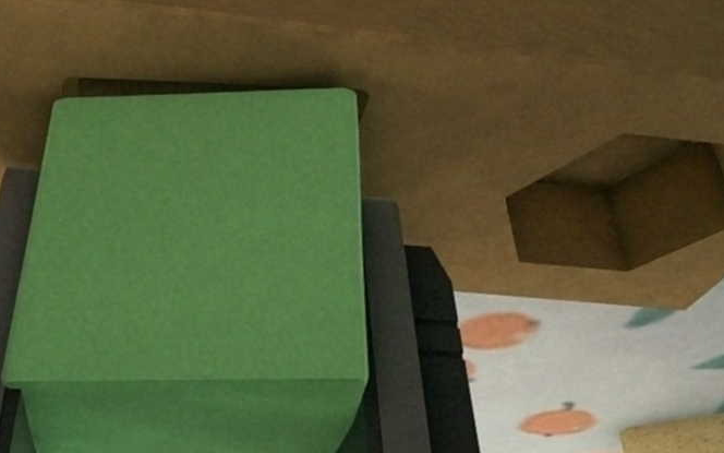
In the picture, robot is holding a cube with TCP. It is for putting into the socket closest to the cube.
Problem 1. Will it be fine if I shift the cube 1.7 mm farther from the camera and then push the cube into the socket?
Not yet. Roll the cube 7° clockwise, as seen from its back end. Then make that move, and slide it straight in.
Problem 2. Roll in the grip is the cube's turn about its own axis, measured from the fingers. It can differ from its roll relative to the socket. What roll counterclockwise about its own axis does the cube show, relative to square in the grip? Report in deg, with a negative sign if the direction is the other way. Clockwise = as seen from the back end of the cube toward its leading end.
6
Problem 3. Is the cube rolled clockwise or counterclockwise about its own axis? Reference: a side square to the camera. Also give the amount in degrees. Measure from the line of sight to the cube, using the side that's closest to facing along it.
2° counterclockwise
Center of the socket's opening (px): (202, 169)
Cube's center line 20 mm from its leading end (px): (198, 298)
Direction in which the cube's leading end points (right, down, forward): [0.01, -0.82, 0.58]
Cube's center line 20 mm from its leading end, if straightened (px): (199, 297)
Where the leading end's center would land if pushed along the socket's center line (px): (204, 161)
